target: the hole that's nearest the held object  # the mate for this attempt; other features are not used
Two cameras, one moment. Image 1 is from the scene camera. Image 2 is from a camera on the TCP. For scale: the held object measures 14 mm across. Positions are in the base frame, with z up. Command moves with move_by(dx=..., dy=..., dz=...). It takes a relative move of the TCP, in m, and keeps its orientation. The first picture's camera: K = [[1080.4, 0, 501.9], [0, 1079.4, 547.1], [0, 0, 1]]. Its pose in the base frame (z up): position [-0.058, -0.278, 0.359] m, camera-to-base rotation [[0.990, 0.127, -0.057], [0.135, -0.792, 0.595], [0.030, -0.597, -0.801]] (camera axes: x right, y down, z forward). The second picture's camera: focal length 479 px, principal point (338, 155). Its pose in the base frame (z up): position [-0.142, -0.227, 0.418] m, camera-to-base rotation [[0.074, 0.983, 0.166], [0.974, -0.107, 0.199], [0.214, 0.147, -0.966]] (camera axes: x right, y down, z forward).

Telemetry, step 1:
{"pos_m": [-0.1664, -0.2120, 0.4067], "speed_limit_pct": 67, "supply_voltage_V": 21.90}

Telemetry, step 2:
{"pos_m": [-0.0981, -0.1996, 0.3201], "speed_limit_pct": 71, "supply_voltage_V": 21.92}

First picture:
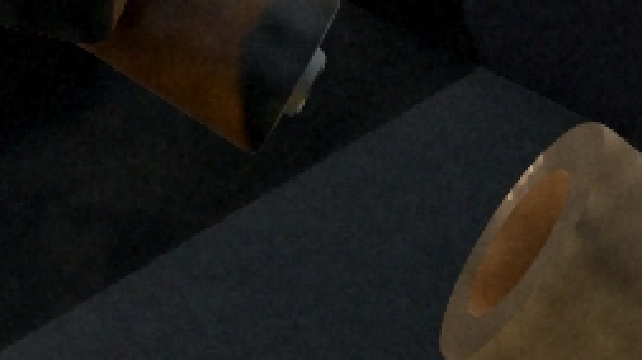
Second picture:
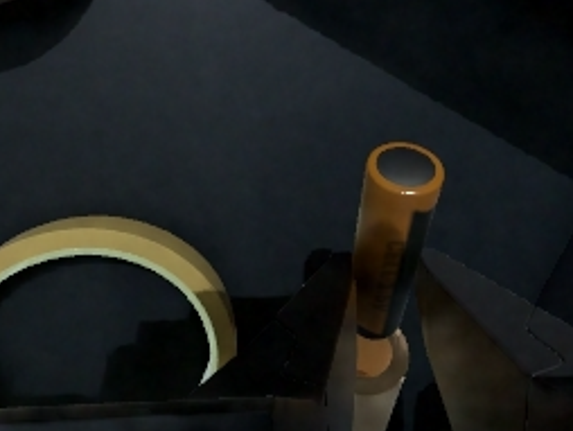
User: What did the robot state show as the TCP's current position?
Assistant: [-0.0981, -0.1996, 0.3201]
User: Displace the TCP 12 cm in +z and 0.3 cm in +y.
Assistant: move_by(dx=0.0000, dy=0.0030, dz=0.1200)
